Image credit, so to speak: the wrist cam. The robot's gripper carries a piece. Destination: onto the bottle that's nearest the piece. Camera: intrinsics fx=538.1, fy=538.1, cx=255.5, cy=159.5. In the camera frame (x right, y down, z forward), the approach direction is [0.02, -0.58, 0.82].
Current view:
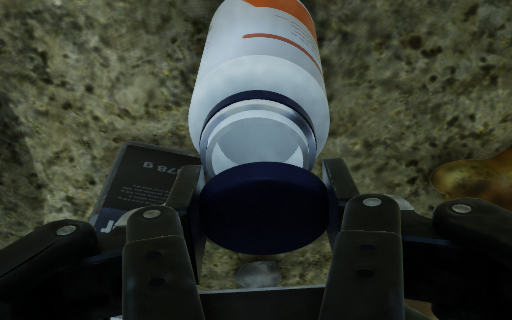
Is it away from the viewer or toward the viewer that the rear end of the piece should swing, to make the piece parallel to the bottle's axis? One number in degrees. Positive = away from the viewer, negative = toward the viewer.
-14
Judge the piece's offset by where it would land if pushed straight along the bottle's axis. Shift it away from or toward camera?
Toward
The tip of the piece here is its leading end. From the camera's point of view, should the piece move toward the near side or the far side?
Toward the near side.
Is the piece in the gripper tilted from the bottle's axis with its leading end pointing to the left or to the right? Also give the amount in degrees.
3° left
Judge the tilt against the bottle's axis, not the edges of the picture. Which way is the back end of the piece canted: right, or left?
It's canted right.
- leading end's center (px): [264, 203]
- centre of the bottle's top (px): [257, 161]
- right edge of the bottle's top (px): [309, 163]
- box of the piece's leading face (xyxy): [198, 160, 329, 239]
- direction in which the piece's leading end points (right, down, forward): [-0.02, -0.76, 0.65]
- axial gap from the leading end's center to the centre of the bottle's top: 17 mm
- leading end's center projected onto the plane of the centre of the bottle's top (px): [264, 169]
